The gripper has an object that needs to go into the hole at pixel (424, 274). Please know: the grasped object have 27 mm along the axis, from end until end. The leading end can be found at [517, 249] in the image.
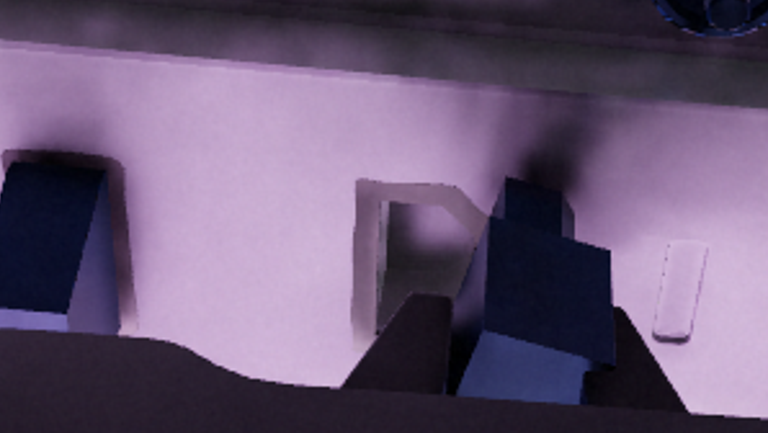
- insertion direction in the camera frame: [0.03, -0.60, 0.80]
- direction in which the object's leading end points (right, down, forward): [0.02, -0.59, 0.81]
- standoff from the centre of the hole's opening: 2.0 mm
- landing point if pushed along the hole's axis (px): [518, 236]
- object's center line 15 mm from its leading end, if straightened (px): [511, 346]
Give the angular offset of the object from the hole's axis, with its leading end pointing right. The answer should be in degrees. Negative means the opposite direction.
-1
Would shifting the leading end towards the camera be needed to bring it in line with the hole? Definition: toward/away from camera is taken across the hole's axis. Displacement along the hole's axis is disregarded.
no
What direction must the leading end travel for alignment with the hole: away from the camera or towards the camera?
away
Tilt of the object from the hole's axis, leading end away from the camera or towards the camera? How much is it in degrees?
1 degree away
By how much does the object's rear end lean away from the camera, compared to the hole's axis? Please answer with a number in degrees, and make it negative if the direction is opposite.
-1
